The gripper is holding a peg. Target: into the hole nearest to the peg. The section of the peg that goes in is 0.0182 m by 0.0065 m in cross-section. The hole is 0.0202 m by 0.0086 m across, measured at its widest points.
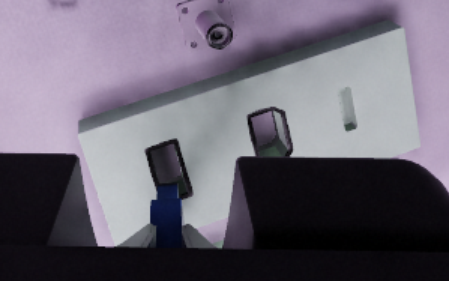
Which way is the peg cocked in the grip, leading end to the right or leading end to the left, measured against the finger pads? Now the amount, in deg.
0°

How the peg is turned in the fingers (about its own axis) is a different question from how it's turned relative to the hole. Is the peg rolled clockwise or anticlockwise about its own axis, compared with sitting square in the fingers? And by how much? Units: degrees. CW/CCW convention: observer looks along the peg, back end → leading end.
anticlockwise, 7°

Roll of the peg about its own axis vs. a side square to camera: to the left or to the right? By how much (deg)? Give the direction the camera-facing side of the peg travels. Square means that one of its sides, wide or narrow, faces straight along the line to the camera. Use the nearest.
left, 8°

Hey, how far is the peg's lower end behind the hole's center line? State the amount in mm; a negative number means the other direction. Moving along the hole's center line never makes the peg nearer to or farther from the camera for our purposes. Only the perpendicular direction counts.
9

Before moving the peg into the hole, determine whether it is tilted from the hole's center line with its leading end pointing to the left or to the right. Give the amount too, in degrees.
right, 12°

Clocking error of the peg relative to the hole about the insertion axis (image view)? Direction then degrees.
CW 8 deg
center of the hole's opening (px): (169, 172)
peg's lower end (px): (170, 206)
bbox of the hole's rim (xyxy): [149, 142, 188, 202]
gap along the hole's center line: 5 mm
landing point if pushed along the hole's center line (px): (167, 196)
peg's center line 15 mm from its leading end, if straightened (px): (179, 239)
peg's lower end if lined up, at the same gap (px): (172, 182)
